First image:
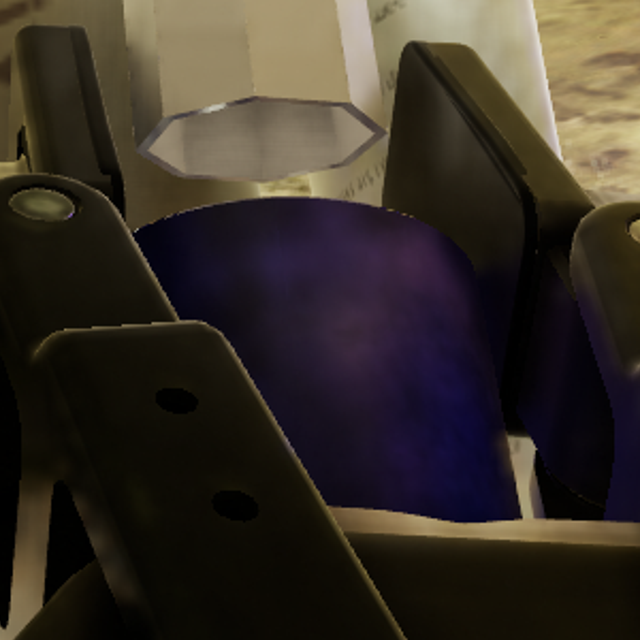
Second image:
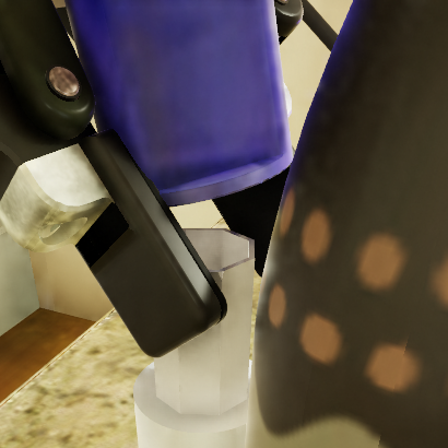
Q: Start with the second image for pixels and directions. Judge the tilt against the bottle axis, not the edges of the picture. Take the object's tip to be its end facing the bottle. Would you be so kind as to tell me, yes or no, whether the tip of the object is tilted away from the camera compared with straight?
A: No
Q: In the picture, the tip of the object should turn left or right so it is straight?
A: left
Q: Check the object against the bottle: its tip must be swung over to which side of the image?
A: Left
